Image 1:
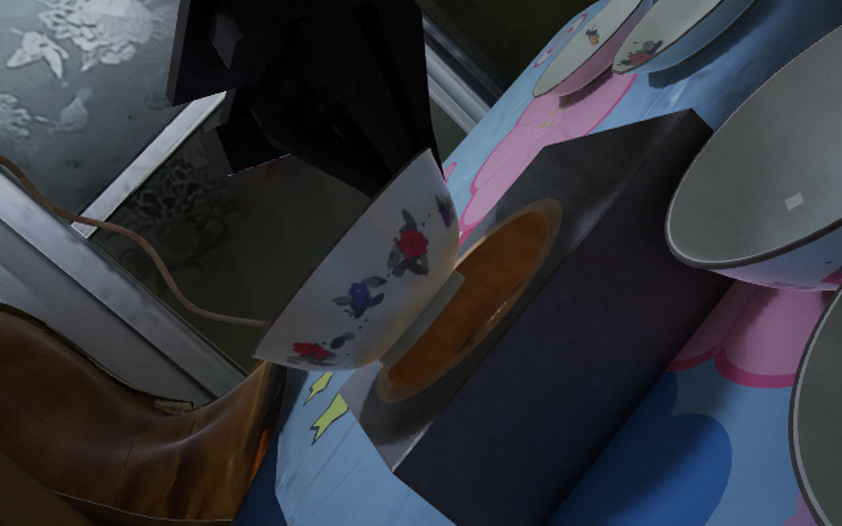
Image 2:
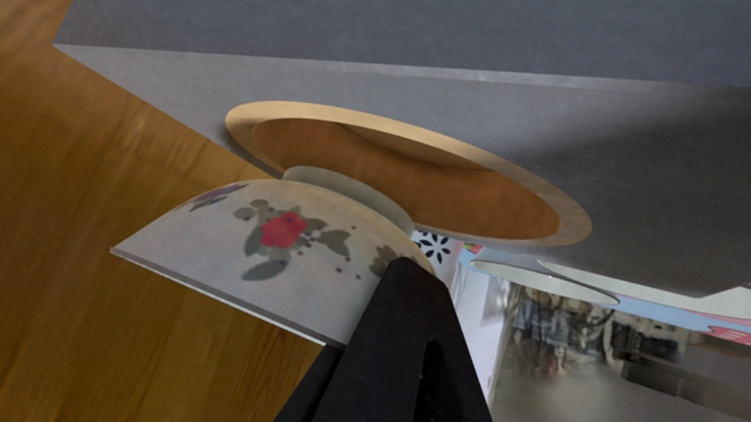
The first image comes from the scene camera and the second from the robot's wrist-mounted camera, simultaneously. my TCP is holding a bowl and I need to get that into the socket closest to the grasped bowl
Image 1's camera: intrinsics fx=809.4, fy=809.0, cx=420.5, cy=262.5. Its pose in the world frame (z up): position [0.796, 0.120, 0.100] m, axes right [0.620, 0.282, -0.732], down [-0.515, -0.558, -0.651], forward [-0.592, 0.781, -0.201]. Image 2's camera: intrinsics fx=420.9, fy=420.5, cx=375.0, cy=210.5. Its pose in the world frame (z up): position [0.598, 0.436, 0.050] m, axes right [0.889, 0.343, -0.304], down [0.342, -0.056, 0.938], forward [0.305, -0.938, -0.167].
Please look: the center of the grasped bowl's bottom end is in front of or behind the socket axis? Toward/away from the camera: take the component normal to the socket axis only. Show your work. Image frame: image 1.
Image 1: leading end at (426, 323), socket at (465, 296)
Image 2: leading end at (348, 205), socket at (399, 191)
Let g be the gap along the axis, d the offset away from image 1's camera, and s the offset downward in image 1
s ≈ 15.3 mm
In image 1 it looks 3.7 mm out along the axis: 0.96 g + 0.27 d - 0.01 s = 3.7
In image 2 it looks 8.1 mm out along the axis: 0.97 g - 0.22 d + 0.07 s = 8.1
Solving: g = 5.8 mm, d = -6.4 mm
Answer: in front
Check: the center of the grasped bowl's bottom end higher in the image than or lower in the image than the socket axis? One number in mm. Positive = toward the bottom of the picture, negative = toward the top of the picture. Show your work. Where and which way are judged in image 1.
Leading end at (426, 323), socket at (465, 296)
Gap along the axis ≈ 5.8 mm
Pushed straight in, it lands at (439, 334)
Its miss has a component of 45.0 px toward the bottom of the picture
Scale that way ≈ 2.94 px/mm
Offset = 45.0 / 2.94 = 15.3 mm
Answer: 15.3
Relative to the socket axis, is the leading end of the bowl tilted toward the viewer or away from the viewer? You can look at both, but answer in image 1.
toward
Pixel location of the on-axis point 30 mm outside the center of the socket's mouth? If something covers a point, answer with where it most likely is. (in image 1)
(401, 239)
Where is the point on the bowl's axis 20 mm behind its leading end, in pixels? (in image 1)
(381, 284)
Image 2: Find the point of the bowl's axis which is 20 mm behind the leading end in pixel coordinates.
(319, 269)
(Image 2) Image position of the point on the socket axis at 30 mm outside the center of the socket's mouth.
(363, 303)
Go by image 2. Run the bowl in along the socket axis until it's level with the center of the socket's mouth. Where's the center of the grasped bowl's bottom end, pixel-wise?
(355, 186)
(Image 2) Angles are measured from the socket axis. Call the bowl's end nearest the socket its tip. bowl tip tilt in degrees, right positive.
5
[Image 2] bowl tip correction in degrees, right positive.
-5
